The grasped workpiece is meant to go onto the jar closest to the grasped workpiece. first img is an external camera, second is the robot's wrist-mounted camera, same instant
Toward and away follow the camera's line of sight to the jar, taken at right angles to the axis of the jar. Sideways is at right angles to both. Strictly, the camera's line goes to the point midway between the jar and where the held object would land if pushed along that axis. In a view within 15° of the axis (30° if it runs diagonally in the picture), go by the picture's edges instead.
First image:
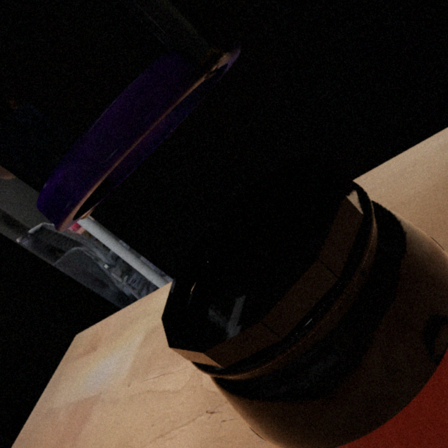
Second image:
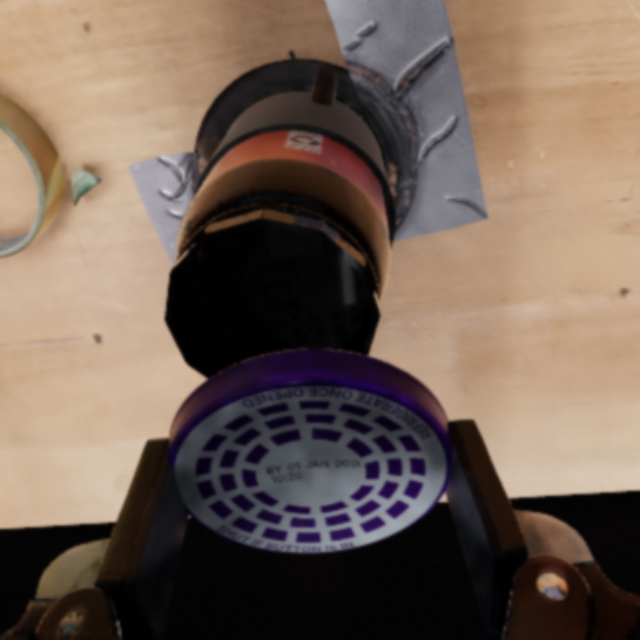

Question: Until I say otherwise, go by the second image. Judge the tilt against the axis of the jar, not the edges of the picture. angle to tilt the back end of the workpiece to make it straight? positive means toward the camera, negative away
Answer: +8.3°

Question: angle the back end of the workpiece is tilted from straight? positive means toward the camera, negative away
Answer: -8.3°

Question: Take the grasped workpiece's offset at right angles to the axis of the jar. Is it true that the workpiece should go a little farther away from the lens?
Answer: No

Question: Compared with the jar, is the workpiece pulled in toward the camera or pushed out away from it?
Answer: Pushed out

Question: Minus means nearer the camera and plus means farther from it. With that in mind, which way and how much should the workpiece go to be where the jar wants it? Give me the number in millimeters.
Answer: -15.2 mm

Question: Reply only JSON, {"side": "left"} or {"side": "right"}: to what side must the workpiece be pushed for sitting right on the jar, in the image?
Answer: {"side": "left"}

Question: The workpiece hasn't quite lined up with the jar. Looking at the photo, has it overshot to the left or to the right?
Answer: It has overshot to the right.

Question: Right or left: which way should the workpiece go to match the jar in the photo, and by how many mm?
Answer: Left, 14.6 mm

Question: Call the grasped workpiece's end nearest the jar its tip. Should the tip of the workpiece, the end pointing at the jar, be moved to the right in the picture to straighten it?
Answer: Yes

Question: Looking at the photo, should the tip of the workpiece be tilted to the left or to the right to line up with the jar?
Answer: To the right.
